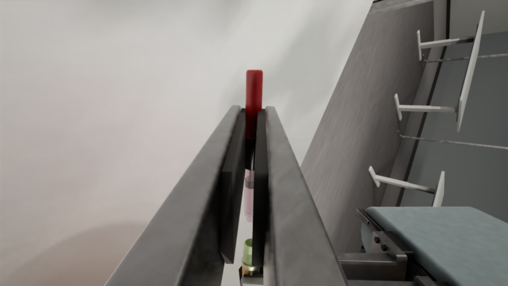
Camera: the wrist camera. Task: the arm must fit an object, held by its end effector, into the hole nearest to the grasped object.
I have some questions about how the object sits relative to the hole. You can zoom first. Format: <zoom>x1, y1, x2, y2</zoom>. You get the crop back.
<zoom>170, 126, 330, 286</zoom>
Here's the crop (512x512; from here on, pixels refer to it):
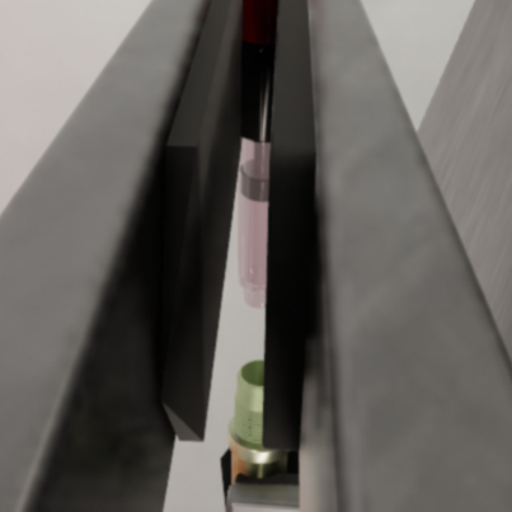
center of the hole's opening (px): (261, 373)
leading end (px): (260, 296)
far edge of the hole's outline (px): (262, 360)
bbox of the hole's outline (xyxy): [240, 360, 282, 386]
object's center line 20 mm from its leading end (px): (262, 187)
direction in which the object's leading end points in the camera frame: [-0.02, 0.93, 0.38]
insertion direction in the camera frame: [-0.03, 0.99, 0.16]
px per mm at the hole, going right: 5.9
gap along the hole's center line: 17.3 mm
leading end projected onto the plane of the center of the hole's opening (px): (257, 395)
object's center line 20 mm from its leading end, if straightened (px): (263, 174)

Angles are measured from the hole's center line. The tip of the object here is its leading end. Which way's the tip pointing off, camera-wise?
Away from the camera.

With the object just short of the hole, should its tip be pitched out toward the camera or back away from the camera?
Out toward the camera

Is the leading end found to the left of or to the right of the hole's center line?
left

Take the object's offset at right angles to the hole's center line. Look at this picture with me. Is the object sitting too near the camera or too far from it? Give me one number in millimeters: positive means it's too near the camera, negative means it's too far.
+6.0 mm
